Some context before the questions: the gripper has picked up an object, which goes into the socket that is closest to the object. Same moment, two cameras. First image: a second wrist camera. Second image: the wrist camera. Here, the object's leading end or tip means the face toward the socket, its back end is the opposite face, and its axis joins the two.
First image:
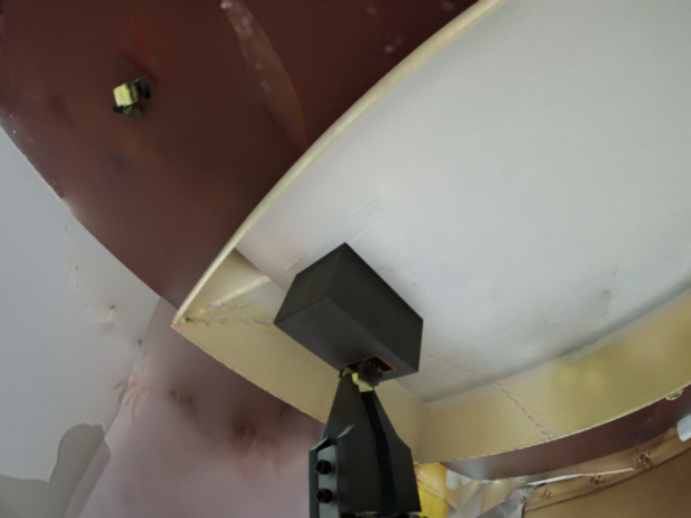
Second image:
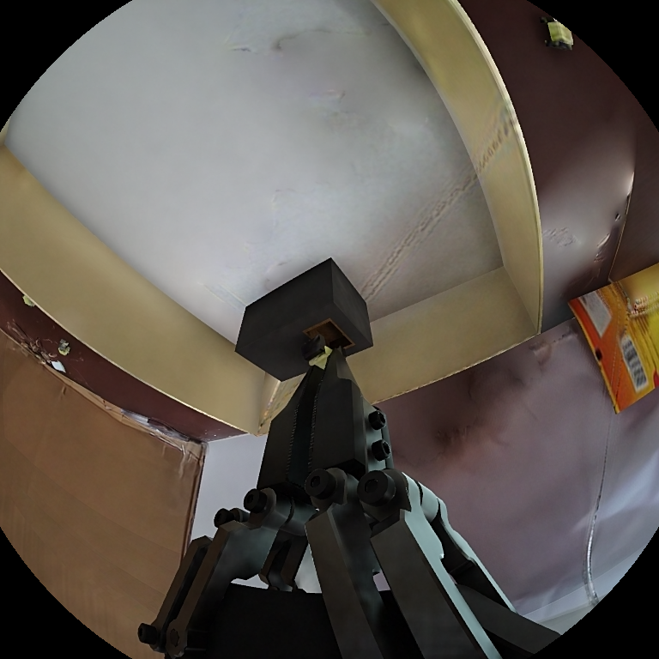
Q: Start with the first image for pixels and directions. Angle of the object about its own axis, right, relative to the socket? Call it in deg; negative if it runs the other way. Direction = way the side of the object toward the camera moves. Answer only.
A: -8
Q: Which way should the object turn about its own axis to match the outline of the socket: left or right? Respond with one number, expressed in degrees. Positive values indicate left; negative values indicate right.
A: -8
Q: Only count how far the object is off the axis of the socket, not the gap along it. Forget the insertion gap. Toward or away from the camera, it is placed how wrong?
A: Too much toward the camera
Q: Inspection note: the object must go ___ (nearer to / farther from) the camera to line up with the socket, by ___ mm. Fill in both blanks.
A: Farther from, 2 mm
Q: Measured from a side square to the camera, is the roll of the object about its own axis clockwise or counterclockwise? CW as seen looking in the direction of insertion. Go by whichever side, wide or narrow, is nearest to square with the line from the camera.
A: Clockwise
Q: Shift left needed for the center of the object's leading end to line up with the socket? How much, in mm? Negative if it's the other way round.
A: -3
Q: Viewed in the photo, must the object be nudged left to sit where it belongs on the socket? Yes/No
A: No
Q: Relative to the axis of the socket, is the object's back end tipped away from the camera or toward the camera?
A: Away
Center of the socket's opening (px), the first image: (369, 367)
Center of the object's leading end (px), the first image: (362, 366)
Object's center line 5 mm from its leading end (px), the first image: (359, 377)
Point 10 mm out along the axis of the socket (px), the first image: (364, 387)
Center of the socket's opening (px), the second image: (329, 338)
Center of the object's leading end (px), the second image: (322, 344)
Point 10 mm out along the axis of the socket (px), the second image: (330, 357)
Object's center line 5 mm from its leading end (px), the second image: (324, 354)
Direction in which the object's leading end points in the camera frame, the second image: [-0.16, -0.75, 0.64]
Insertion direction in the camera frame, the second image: [-0.03, -0.75, 0.66]
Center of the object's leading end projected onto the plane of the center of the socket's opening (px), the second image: (322, 342)
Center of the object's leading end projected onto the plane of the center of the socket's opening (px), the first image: (362, 363)
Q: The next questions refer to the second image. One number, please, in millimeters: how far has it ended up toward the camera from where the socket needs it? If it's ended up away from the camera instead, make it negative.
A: -2 mm
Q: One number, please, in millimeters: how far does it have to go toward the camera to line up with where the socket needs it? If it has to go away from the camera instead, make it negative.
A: +2 mm
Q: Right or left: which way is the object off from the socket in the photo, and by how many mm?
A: Left, 3 mm
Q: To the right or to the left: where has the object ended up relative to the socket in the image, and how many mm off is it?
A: To the left, 3 mm
